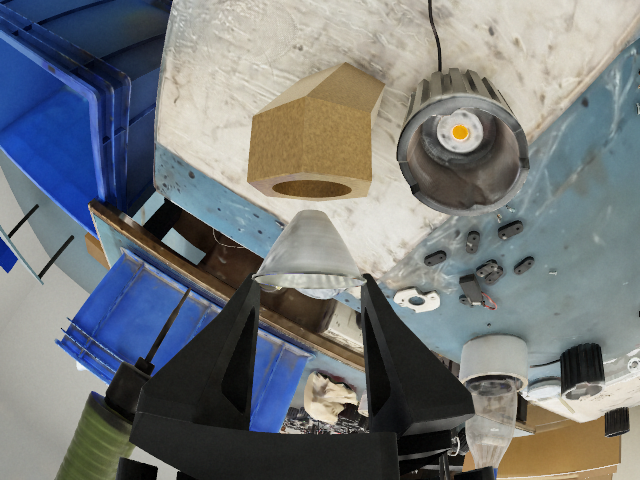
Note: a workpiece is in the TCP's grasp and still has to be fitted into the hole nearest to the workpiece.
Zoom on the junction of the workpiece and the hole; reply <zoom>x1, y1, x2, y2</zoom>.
<zoom>230, 140, 410, 320</zoom>
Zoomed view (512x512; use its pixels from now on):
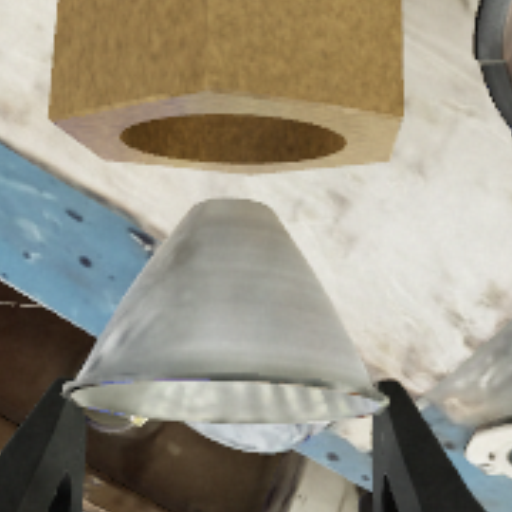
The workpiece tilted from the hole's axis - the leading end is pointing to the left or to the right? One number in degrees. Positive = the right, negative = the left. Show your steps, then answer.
Leading end at (232, 212)
30 mm back along its center line: (225, 399)
If it were straight, that would be at (227, 400)
The difference has a component of 1.9 px to the left
At about 6.45 px/mm, that's 1.9 / 6.45 = 0.3 mm
Its tail end leans asin(0.3 / 30) = 1° that way, so its leading end points to the right
Answer: 1
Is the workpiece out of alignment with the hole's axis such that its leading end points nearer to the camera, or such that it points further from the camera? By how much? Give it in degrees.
12° further
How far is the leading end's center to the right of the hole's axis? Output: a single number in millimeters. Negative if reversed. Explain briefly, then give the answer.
Leading end at (232, 212), hole at (233, 142)
Gap along the axis ≈ 12.0 mm
Pushed straight in, it lands at (234, 140)
Its miss has a component of 1.2 px to the right
Scale that way ≈ 6.14 px/mm
Offset = 1.2 / 6.14 = 0.2 mm
Answer: 0.2
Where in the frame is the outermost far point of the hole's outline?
(232, 164)
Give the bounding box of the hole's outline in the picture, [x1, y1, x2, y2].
[120, 114, 346, 164]
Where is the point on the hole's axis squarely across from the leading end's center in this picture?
(231, 214)
